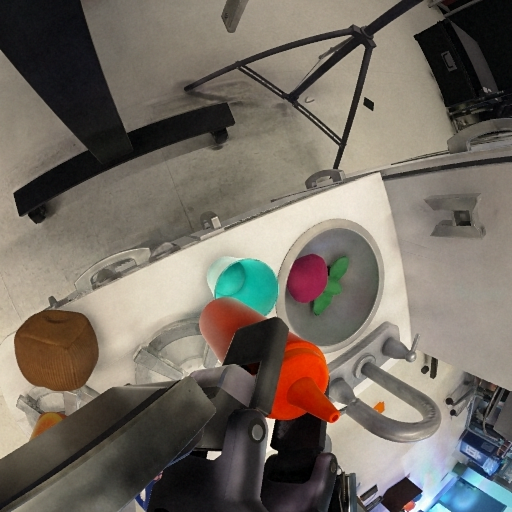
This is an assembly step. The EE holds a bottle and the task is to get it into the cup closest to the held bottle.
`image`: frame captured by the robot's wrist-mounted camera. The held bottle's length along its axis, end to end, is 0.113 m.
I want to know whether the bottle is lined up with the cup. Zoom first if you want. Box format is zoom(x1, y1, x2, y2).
zoom(120, 230, 370, 480)
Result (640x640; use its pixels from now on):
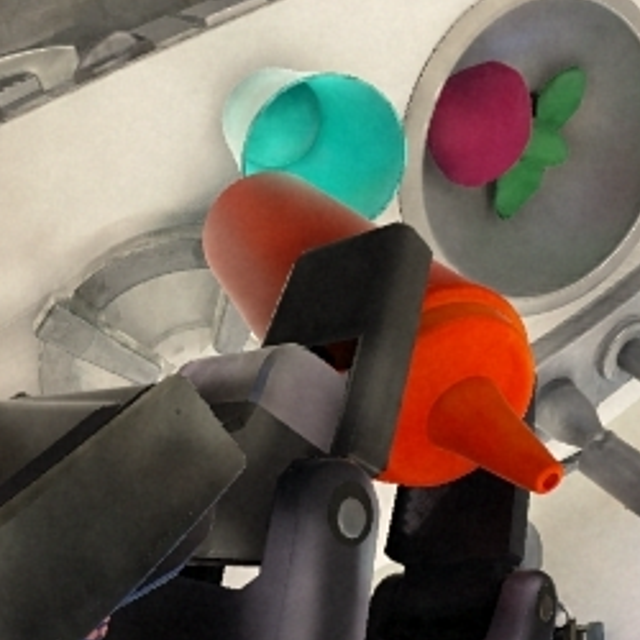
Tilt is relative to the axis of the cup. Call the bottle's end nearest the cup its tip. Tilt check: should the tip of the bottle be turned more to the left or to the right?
right
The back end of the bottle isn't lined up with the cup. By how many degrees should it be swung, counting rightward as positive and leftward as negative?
-4°
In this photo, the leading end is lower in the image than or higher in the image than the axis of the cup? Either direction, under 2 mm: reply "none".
lower
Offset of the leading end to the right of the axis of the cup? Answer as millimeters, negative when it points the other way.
-19.0
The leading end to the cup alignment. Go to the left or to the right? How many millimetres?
19.0 mm right
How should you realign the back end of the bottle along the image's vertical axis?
Tilt it down
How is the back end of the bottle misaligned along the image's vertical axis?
Tilted up
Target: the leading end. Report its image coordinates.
[267, 235]
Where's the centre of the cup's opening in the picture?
[327, 160]
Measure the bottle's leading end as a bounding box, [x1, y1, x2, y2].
[201, 169, 329, 296]
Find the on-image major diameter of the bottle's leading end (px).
132
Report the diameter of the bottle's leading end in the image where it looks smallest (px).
123
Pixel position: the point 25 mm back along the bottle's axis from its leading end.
[299, 265]
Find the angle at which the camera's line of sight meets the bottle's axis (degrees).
24
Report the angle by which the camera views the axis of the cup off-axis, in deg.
23
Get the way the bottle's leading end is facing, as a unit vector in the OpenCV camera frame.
[-0.40, -0.04, 0.91]
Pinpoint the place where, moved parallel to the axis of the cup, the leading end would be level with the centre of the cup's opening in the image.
[262, 226]
